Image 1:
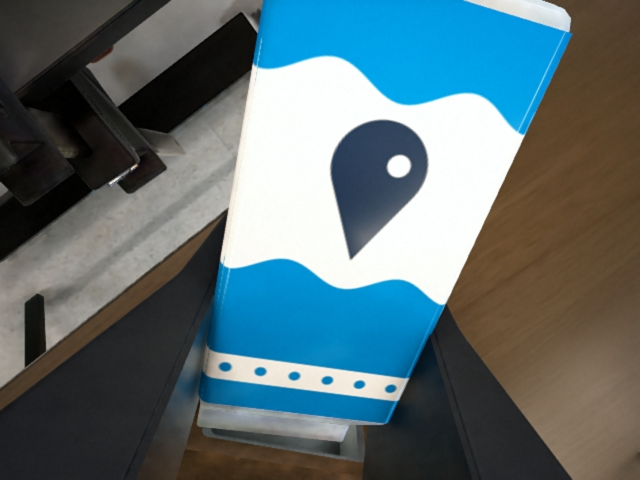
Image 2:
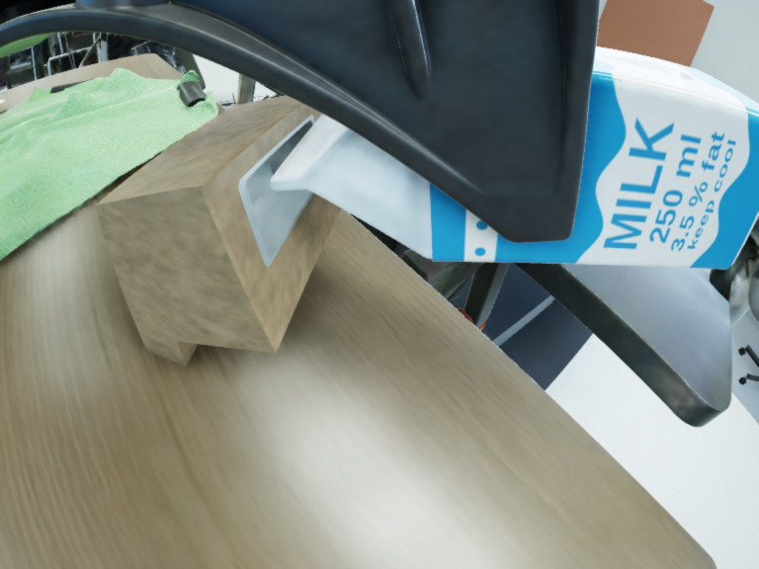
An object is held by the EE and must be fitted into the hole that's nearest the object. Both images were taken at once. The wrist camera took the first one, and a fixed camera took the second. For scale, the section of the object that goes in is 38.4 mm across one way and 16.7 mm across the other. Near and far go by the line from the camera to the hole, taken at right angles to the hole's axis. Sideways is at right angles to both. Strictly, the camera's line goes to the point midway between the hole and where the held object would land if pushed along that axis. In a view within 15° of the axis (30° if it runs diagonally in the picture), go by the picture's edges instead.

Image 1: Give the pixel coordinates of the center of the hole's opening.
(288, 418)

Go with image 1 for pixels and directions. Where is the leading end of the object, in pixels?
(271, 432)

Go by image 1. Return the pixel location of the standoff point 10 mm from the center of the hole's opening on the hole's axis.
(296, 393)

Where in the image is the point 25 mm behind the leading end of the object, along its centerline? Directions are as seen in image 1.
(292, 360)

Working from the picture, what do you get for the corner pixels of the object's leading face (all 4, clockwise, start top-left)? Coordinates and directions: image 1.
(198, 419), (340, 434), (342, 444), (196, 430)

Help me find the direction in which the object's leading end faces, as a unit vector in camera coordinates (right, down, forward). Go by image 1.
[-0.24, 0.85, 0.47]

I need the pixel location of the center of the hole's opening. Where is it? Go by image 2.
(292, 178)

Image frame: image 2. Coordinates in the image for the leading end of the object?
(299, 145)

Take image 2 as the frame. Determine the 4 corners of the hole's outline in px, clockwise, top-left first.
(242, 183), (311, 117), (323, 175), (269, 260)

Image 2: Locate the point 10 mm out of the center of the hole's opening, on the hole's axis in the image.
(333, 175)

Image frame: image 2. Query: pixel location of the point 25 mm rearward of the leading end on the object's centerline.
(407, 137)

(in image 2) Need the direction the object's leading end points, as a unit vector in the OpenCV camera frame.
[-0.98, -0.01, 0.18]

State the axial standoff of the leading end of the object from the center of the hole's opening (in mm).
1.6

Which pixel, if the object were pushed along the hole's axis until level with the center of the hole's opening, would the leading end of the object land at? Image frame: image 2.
(292, 146)

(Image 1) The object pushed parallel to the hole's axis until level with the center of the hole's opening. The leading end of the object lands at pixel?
(270, 436)

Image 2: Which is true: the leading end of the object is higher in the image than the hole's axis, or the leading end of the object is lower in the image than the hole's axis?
Higher

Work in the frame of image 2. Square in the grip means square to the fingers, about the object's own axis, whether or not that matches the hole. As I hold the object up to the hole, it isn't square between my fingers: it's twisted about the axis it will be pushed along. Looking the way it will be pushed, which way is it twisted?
Counterclockwise

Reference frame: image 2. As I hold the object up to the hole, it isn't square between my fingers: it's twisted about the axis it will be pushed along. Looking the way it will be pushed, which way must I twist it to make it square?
Clockwise

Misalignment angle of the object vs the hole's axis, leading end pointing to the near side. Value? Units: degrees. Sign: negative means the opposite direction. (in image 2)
1

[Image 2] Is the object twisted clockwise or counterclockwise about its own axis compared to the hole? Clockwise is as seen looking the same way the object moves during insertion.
Counterclockwise

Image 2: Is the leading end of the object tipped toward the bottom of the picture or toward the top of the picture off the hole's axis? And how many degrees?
0 degrees

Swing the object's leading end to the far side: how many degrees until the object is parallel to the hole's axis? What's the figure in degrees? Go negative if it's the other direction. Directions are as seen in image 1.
1

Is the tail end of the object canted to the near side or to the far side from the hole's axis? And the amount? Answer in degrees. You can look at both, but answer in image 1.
1 degree to the far side
